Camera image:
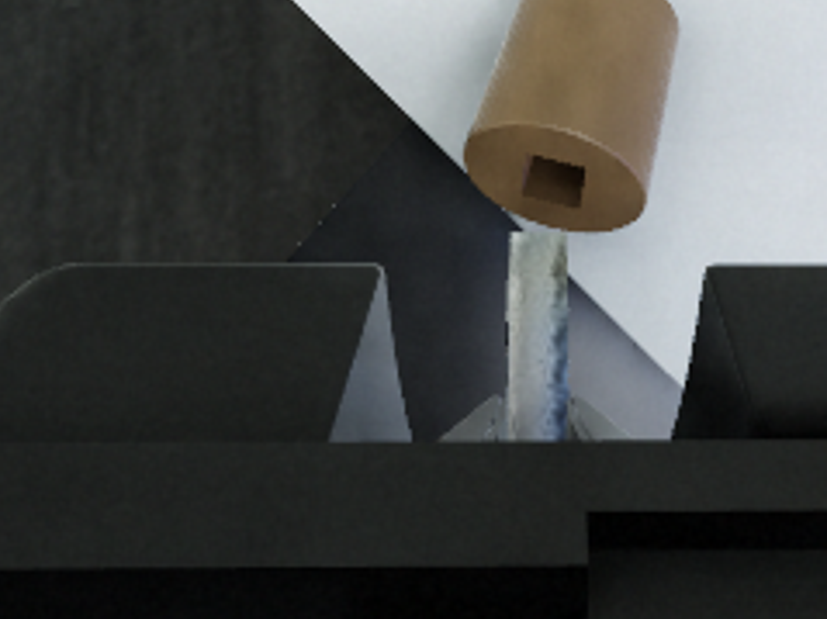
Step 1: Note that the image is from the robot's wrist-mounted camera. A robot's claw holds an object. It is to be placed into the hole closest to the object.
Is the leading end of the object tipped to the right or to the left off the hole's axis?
Left
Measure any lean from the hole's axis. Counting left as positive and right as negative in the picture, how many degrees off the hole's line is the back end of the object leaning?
-15°
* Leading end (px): [536, 247]
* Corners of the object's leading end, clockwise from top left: [510, 230], [566, 231], [561, 263], [508, 262]
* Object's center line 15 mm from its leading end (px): [536, 335]
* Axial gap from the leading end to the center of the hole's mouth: 0.015 m
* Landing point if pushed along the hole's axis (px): [556, 176]
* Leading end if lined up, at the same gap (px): [532, 252]
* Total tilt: 15°
